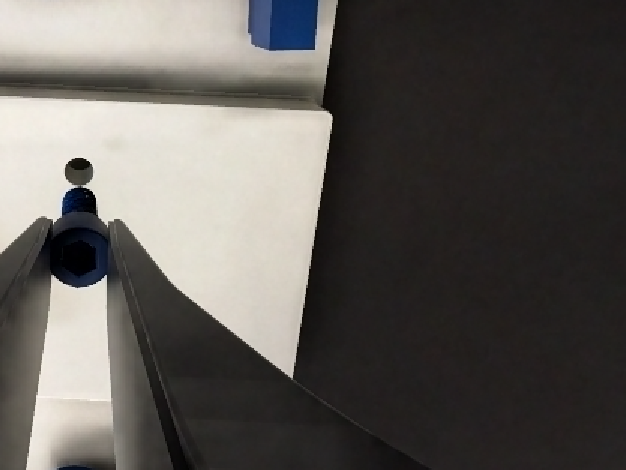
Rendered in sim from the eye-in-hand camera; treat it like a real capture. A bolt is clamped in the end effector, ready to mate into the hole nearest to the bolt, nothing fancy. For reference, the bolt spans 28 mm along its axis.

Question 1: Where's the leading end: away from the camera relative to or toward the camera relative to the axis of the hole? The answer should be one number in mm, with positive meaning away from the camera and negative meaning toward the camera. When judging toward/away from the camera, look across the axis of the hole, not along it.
-4.4

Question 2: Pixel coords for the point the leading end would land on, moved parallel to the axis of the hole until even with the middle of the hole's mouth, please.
(80, 157)

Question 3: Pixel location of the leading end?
(79, 201)

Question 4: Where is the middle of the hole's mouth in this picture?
(79, 171)

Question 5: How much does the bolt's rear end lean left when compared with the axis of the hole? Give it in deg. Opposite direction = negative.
-0.6

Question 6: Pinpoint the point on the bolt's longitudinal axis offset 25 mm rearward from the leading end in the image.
(79, 250)
